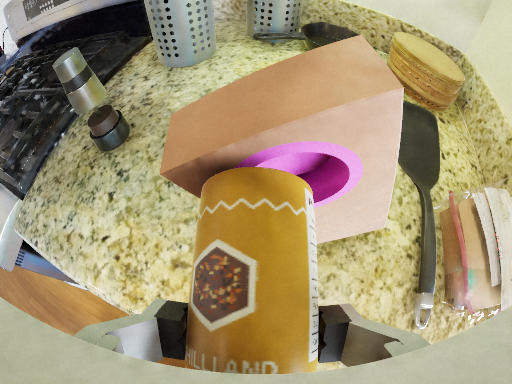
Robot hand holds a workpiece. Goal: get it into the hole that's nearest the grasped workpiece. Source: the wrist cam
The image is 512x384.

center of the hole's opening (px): [295, 185]
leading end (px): [257, 196]
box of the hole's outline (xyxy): [239, 152, 349, 208]
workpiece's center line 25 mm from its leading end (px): [255, 253]
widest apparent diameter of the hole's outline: 111 px
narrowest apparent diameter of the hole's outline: 53 px
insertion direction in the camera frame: [-0.06, -0.89, 0.46]
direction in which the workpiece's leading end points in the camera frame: [0.03, -0.89, 0.46]

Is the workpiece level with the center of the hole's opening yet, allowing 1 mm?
no
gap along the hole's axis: 6.0 mm
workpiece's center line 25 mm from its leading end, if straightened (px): [261, 253]
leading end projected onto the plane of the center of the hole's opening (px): [256, 185]

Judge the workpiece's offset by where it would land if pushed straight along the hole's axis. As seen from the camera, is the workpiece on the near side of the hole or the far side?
near

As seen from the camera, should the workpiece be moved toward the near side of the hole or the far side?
far

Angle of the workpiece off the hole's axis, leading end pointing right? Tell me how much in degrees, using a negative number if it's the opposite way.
5

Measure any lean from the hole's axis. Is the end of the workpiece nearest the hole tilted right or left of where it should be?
right
